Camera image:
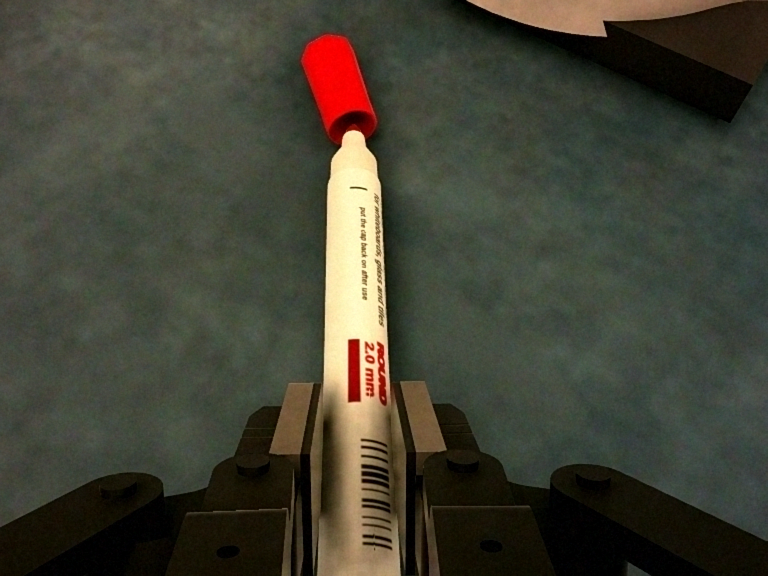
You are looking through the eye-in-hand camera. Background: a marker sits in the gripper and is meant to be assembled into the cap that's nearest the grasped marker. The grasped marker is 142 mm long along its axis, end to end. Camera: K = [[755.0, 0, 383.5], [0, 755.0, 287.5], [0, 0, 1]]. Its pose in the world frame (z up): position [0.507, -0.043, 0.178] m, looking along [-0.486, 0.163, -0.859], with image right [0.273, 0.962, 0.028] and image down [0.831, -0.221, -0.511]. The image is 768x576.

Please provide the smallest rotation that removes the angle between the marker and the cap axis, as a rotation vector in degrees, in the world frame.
[0, 9, 14]
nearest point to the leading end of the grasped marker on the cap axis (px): [353, 131]
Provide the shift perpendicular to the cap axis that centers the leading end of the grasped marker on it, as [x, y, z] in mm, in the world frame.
[0.0, 0.1, -2.3]
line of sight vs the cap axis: 48.9 degrees
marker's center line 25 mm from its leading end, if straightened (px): [376, 191]
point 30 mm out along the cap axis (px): [379, 205]
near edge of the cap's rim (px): [347, 113]
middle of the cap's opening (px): [352, 127]
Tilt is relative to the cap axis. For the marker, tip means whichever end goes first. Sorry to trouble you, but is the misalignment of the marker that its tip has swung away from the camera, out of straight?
Yes
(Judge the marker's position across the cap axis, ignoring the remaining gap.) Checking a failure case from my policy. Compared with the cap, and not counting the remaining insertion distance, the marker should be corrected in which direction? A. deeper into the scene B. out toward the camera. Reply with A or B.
A
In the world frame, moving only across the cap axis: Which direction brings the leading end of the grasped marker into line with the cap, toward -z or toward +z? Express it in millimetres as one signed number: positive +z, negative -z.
-2
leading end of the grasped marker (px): [353, 126]
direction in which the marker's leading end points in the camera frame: [-0.03, -0.78, 0.63]
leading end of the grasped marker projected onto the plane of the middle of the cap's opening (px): [352, 122]
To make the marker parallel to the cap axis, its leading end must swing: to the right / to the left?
left
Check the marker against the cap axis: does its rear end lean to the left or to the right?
left
